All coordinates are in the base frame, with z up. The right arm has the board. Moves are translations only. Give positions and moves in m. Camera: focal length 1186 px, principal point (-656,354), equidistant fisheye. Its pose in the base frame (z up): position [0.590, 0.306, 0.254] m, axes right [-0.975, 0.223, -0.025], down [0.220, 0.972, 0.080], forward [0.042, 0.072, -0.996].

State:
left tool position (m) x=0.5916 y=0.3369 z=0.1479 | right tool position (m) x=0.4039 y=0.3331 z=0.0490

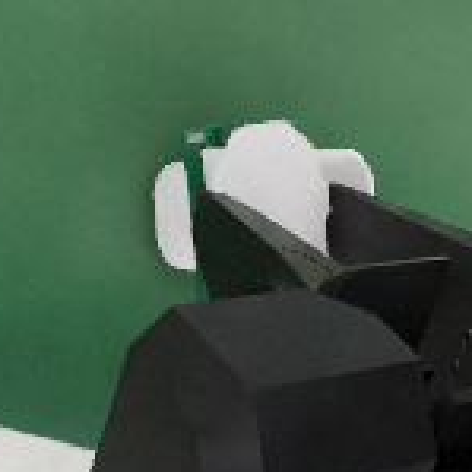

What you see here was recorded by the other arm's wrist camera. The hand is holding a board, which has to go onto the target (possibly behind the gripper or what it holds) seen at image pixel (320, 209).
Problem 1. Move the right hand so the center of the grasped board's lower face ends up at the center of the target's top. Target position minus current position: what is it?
x=-0.0281 y=0.0044 z=-0.0036
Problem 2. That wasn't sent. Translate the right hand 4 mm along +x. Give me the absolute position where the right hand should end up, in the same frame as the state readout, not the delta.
x=0.4079 y=0.3331 z=0.0490
